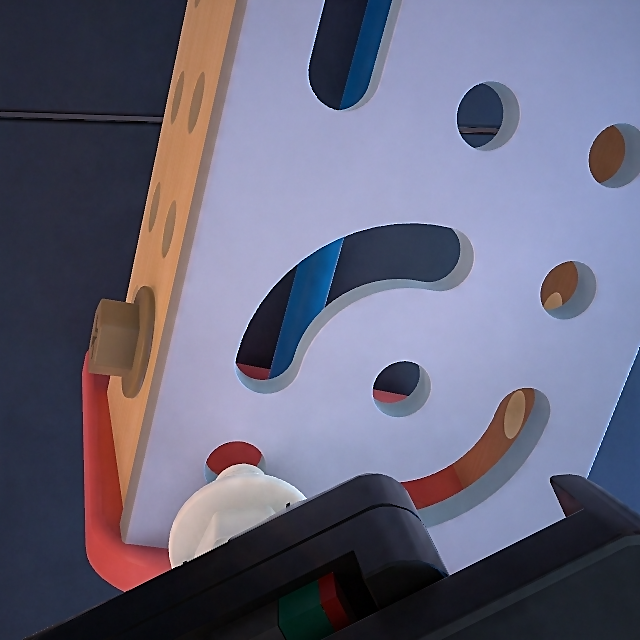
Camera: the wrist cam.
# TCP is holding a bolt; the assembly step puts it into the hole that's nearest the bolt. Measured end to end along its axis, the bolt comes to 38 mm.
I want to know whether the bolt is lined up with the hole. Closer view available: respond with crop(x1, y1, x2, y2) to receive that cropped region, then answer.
crop(150, 410, 320, 580)
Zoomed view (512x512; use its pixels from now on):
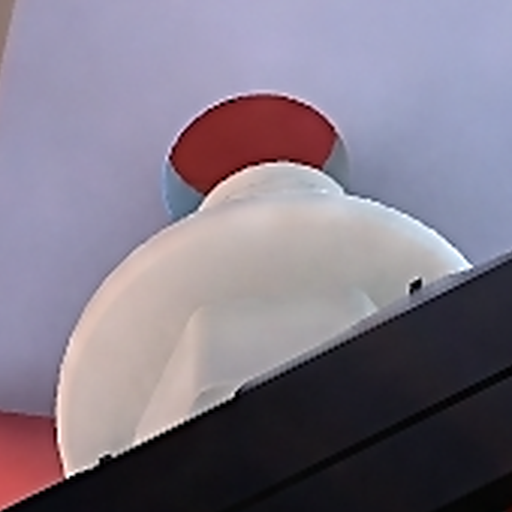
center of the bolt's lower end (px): [276, 225]
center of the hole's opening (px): [257, 178]
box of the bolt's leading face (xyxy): [199, 155, 352, 294]
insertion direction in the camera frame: [-0.19, -0.30, 0.94]
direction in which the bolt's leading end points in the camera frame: [-0.15, -0.25, 0.96]
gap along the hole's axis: 0.20 cm
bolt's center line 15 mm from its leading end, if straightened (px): [292, 325]
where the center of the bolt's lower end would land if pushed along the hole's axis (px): [274, 213]
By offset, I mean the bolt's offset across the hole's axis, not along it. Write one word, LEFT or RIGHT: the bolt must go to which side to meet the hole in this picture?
LEFT
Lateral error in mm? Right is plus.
0.9 mm
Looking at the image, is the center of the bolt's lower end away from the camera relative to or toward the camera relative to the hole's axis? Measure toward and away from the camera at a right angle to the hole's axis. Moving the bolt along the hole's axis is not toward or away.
away
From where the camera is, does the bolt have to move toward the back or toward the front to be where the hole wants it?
front
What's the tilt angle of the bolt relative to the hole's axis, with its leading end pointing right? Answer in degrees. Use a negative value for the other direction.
+1.7
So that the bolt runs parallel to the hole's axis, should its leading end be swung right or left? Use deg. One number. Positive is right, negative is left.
-1.7
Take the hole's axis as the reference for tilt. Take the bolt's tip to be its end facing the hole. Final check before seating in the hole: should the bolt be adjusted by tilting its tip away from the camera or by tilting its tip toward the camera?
It should be adjusted by tilting its tip 2.7° toward the camera.
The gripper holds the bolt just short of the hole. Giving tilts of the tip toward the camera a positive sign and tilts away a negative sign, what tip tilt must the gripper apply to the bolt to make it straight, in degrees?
+2.7°
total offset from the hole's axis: 0.37 cm
